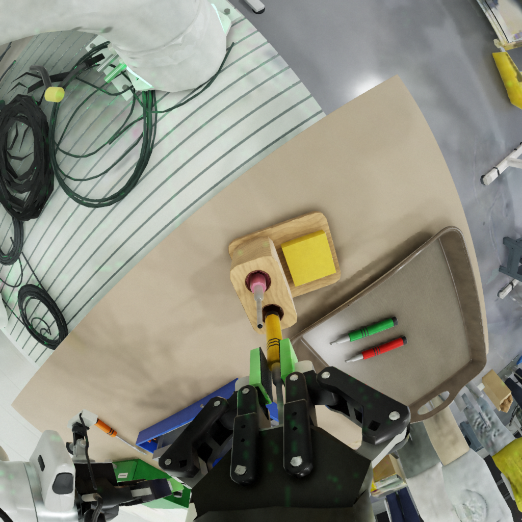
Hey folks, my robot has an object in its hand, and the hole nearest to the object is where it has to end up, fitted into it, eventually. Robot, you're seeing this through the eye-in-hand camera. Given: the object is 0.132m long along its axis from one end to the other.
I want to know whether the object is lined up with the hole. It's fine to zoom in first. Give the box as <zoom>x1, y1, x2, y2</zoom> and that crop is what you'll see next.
<zoom>210, 270, 310, 370</zoom>
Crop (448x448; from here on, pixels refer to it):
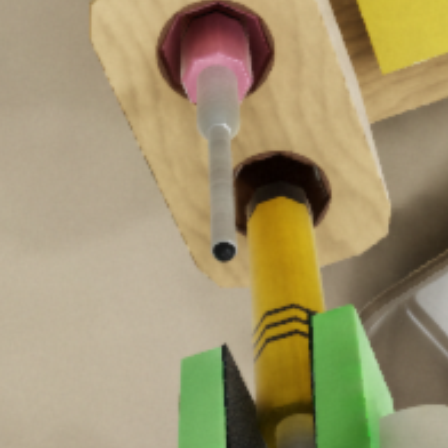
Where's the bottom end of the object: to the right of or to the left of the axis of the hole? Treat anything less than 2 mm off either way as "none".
none
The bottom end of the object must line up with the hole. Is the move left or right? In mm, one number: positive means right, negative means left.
-0.3
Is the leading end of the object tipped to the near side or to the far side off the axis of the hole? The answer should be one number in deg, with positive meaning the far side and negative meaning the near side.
4.2
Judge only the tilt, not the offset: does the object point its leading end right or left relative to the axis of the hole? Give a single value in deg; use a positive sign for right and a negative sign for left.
0.6
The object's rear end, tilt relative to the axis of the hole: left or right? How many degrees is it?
Left, 0.6 deg
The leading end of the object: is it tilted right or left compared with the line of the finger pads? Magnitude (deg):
Left, 1.3 deg
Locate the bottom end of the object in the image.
[278, 206]
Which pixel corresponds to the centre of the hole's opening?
[276, 197]
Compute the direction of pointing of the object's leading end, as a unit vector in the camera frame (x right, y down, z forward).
[-0.01, -0.31, 0.95]
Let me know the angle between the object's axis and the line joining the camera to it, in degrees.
30.0 deg
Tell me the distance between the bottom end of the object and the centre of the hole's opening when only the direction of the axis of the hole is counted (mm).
2.7 mm
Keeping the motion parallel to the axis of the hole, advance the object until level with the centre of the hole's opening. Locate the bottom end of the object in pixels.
[277, 199]
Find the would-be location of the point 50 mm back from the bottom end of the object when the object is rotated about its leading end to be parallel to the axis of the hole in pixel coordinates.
[296, 357]
